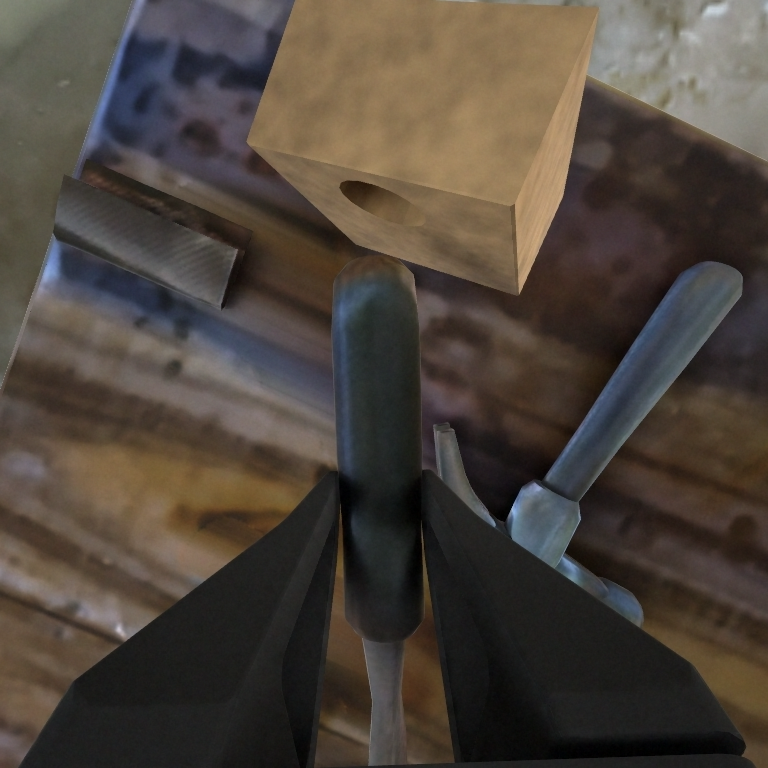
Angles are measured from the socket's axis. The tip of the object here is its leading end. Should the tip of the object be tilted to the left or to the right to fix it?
The tip should be tilted to the right.
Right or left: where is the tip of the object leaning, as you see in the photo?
left
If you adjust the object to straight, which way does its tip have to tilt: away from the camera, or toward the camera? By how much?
Toward the camera, 18 degrees
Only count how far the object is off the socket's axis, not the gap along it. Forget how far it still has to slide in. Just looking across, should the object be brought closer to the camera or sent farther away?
closer
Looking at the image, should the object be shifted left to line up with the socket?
Yes
